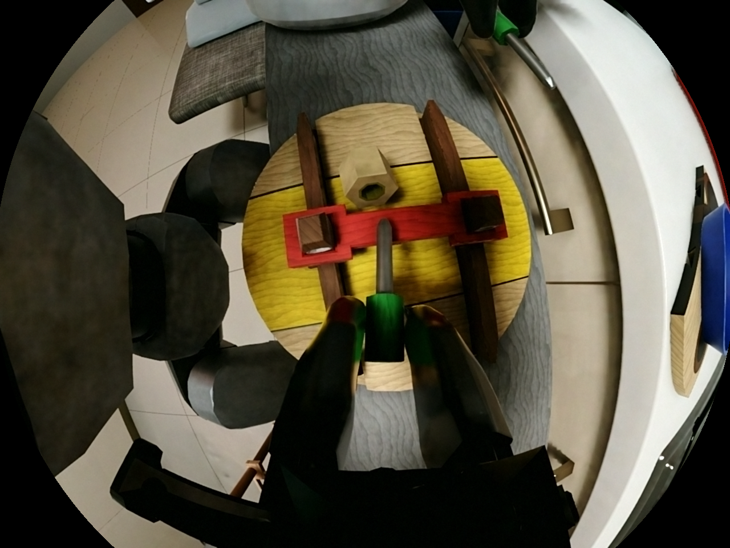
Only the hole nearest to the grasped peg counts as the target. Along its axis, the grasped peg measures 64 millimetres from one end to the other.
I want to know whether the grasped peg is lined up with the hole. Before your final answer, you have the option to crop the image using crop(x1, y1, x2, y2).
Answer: crop(330, 160, 450, 280)
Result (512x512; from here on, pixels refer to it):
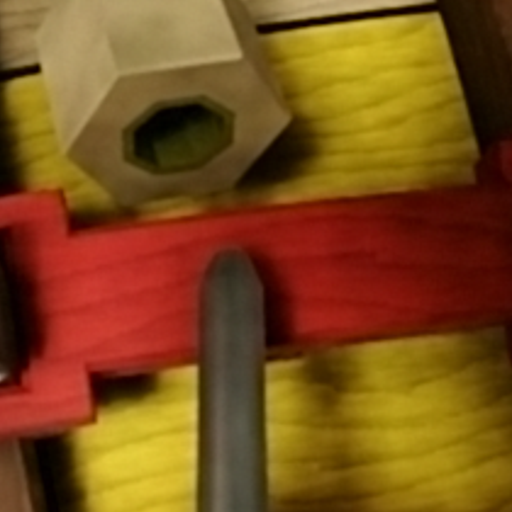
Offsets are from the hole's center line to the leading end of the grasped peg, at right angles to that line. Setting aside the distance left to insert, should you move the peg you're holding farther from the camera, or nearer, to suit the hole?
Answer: Nearer
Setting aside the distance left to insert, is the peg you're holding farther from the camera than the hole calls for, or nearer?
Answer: Farther
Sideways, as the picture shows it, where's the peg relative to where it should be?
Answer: Too far right
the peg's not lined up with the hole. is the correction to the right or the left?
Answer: to the left
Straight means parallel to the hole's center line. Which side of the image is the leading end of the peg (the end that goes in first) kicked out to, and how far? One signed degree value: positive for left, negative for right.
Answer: -13°
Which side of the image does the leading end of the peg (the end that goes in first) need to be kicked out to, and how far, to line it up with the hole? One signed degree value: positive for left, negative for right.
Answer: 13°
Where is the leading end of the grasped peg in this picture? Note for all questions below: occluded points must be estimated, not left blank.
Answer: x=229, y=256
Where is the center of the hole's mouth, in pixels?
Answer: x=178, y=136
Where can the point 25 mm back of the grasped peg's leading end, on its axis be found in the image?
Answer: x=231, y=462
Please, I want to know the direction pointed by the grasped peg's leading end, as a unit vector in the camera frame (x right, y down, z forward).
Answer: [0.03, -0.92, 0.38]
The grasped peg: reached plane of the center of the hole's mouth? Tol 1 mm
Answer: No
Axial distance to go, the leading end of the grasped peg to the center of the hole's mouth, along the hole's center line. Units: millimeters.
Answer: 16.5 mm
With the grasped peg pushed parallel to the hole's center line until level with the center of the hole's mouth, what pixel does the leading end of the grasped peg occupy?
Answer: x=195, y=146
